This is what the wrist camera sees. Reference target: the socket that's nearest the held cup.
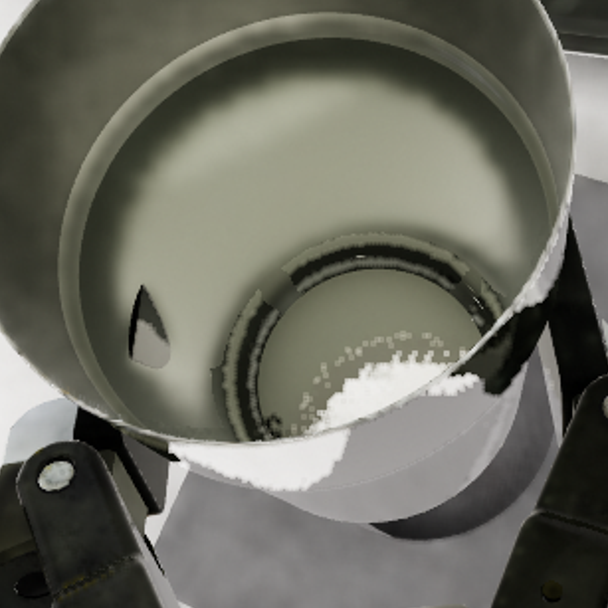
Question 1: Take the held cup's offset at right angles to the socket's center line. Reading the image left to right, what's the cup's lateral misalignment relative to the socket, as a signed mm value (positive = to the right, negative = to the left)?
-3 mm
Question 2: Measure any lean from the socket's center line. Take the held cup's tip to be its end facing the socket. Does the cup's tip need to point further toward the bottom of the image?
No
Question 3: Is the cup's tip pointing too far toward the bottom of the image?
Yes
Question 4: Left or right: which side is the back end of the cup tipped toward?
Right
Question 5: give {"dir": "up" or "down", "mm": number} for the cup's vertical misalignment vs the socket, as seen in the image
{"dir": "down", "mm": 1}
